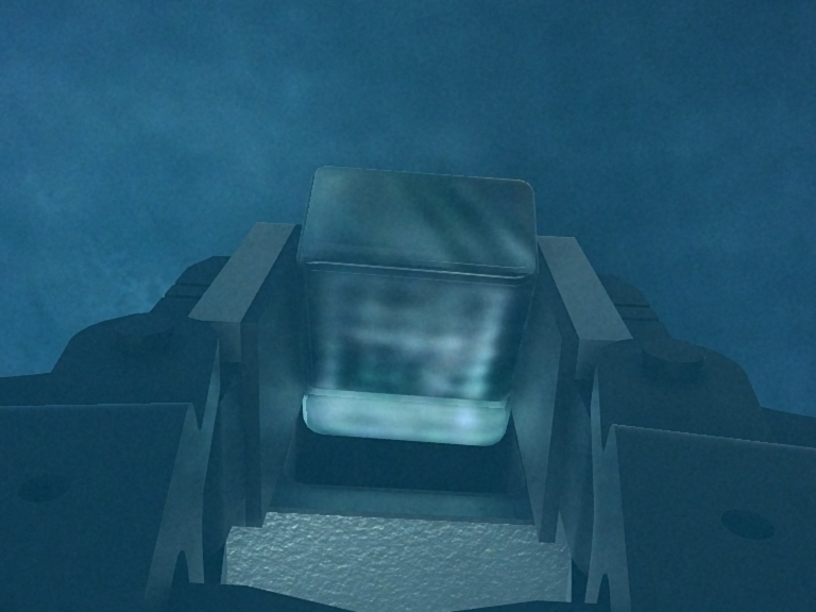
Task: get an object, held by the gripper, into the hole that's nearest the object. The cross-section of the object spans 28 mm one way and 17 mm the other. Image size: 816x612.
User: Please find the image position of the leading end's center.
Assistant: [406, 397]
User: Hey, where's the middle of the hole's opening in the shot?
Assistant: [404, 447]
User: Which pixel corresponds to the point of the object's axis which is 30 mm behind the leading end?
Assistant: [418, 252]
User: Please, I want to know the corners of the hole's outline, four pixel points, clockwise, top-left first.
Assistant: [298, 406], [510, 418], [529, 495], [280, 482]
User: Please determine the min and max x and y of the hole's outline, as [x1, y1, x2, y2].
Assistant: [280, 406, 529, 495]
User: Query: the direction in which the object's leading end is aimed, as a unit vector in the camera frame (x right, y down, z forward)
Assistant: [-0.05, 0.65, 0.76]
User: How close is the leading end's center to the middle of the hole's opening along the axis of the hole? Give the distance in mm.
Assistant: 5.7 mm
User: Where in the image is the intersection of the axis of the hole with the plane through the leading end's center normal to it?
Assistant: [407, 411]
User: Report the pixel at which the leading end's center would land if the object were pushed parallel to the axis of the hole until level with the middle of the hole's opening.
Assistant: [403, 432]
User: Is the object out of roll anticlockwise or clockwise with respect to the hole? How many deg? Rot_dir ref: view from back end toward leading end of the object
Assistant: clockwise, 1.6 deg
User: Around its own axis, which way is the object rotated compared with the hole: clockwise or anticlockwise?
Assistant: clockwise
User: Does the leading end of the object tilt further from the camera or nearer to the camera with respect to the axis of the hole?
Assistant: further
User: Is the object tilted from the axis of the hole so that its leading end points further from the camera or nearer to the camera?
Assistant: further
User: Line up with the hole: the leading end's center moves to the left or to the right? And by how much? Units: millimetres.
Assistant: right, 0.3 mm
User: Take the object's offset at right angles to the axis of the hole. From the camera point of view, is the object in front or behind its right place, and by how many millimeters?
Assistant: Behind, 4.2 mm
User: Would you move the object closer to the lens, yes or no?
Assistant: Yes
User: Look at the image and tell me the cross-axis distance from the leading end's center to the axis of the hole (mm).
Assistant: 4.2 mm
